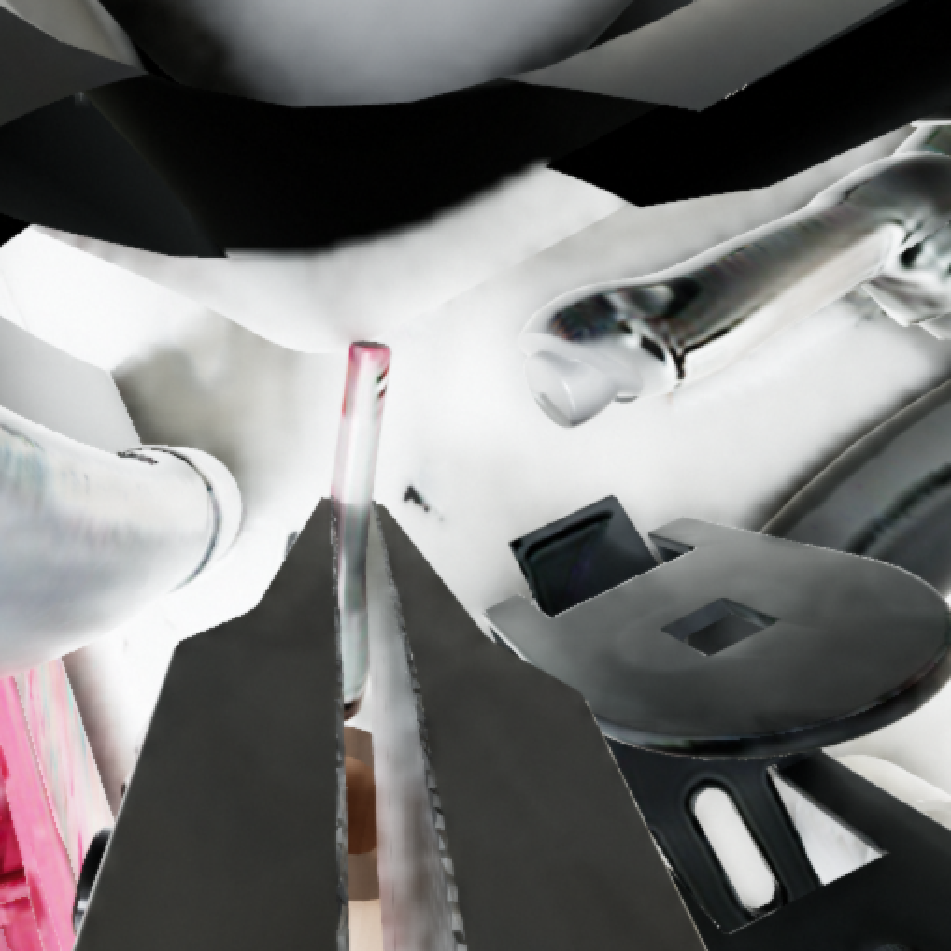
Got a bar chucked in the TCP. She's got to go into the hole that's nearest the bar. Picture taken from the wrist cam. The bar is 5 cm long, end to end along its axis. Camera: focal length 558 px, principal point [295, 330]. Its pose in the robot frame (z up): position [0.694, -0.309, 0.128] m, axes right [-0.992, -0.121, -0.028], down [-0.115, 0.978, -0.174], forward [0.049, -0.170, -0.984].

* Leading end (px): [329, 698]
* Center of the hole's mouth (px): [347, 801]
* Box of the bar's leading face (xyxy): [294, 672, 363, 728]
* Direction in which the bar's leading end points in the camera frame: [-0.11, 0.99, 0.13]
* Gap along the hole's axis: 3.7 mm
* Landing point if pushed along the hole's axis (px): [326, 718]
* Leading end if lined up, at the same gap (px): [350, 779]
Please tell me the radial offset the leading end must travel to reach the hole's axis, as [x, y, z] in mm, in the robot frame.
[-2.9, 4.6, 9.1]
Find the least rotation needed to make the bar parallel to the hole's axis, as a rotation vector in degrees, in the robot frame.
[-10, 0, 1]
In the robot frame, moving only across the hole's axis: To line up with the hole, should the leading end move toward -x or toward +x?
-x
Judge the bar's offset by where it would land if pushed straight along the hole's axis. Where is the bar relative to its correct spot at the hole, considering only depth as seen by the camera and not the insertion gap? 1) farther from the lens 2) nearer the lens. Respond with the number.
1
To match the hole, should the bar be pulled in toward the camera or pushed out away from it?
Pulled in
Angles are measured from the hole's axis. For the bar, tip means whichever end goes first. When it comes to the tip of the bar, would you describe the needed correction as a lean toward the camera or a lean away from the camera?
Away
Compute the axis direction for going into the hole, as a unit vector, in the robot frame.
[-0.01, 0.89, -0.45]
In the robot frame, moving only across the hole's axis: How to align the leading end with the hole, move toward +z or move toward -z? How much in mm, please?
+z, 9.1 mm
